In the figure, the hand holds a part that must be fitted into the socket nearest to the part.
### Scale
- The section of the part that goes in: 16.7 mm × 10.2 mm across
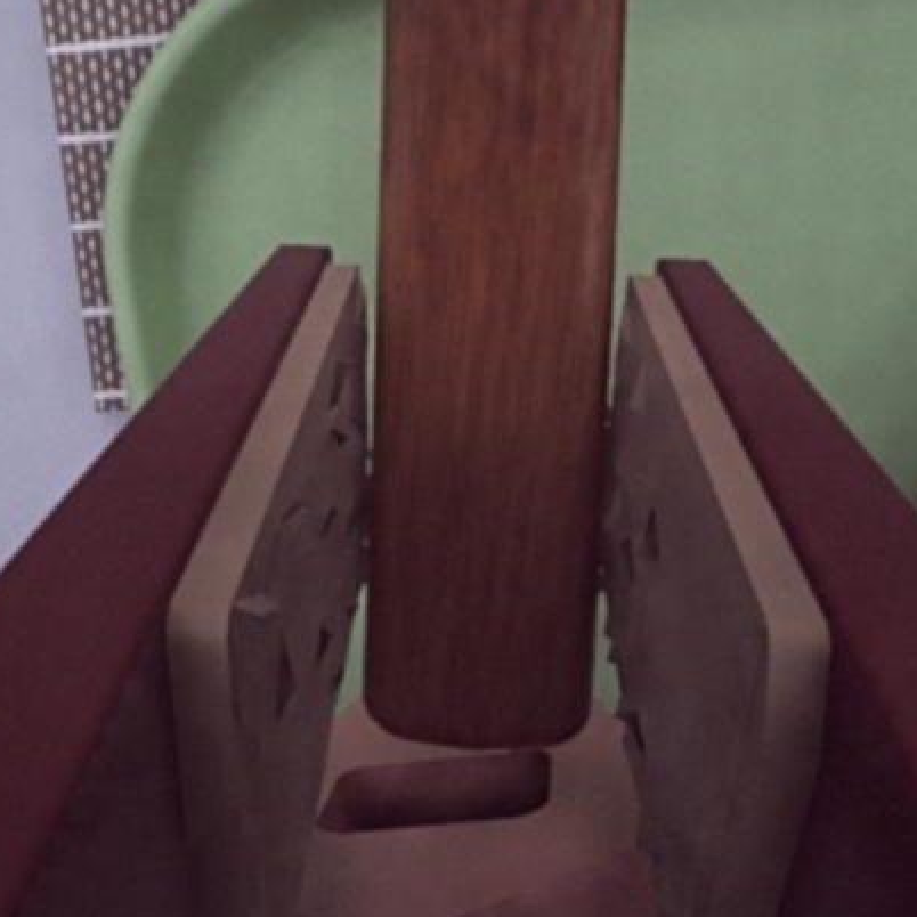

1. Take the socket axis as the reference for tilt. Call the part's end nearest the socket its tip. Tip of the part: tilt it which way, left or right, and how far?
9° to the right
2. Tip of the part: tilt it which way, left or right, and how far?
9° to the right
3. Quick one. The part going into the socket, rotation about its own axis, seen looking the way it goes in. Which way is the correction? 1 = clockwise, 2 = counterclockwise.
1
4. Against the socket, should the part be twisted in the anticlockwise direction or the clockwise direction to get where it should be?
clockwise
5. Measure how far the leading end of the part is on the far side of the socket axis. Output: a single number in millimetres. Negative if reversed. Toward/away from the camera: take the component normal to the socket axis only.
-5
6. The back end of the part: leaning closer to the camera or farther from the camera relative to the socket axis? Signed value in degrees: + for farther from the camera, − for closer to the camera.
-8
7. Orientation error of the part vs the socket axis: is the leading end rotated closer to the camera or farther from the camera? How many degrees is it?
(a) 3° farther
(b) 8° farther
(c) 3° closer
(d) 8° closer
b
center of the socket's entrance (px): [437, 789]
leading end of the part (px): [478, 729]
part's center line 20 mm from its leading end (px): [487, 474]
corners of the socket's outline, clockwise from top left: [342, 768], [553, 747], [549, 815], [306, 837]
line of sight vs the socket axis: 65°
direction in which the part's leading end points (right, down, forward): [-0.03, 0.97, 0.25]
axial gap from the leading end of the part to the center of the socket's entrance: 6 mm
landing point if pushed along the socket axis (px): [489, 806]
